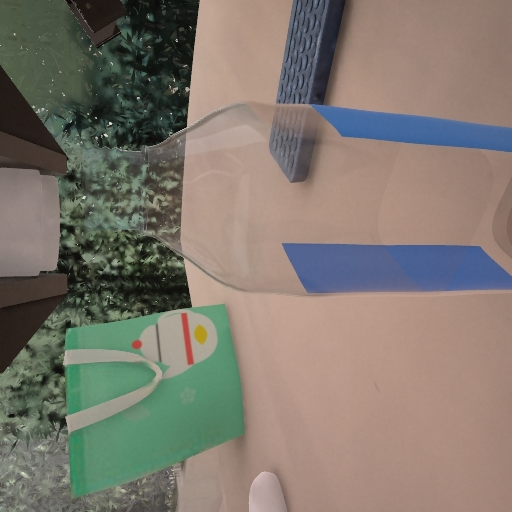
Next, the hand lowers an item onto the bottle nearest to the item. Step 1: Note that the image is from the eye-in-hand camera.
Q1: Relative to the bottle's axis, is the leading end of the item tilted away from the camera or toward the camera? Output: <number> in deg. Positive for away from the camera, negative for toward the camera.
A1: +11

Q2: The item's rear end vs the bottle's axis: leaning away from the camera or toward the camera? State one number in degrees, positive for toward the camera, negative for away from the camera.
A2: +11

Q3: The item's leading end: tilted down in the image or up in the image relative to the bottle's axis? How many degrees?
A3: 1° down

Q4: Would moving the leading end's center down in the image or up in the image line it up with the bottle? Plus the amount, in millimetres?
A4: 11 mm up

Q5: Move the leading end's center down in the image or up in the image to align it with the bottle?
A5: up
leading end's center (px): (54, 223)
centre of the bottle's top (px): (90, 188)
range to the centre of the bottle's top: 16.2 cm
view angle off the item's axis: 84°
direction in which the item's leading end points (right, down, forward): [0.88, 0.00, 0.47]
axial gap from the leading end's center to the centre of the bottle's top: 11 mm
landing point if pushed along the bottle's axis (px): (90, 224)
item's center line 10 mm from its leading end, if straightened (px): (18, 222)
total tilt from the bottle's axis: 11°
